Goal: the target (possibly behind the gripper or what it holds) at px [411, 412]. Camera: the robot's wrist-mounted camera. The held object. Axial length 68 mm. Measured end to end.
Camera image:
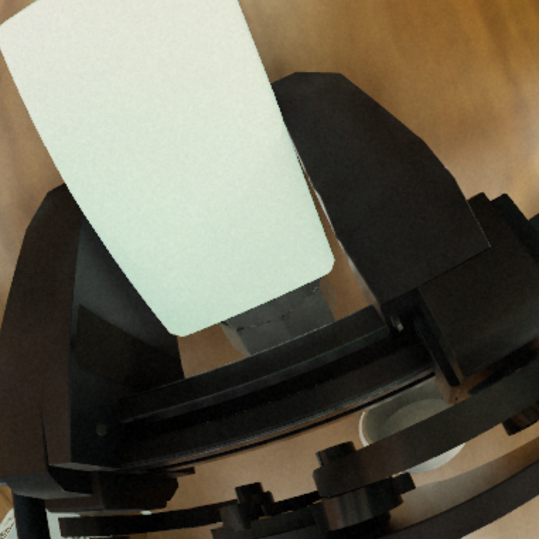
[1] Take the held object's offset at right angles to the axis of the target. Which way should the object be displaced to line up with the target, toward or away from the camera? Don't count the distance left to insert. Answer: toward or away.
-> away
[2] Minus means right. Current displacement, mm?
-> 14.7 mm
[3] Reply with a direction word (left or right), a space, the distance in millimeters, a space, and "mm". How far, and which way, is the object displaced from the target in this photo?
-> left 14.7 mm
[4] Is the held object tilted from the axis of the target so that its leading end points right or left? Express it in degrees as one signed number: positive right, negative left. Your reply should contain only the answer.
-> 0
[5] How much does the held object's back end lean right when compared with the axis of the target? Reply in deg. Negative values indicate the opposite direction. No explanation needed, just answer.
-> 0
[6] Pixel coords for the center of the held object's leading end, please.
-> [285, 322]
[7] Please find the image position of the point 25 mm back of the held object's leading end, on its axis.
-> [225, 210]
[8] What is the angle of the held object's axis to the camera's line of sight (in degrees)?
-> 62°
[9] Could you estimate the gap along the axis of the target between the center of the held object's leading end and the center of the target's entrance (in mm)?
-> 40.1 mm
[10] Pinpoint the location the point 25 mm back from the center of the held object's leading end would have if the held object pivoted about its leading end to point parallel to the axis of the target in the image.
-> [226, 209]
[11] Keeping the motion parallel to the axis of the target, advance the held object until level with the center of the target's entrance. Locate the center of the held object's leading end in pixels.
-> [358, 444]
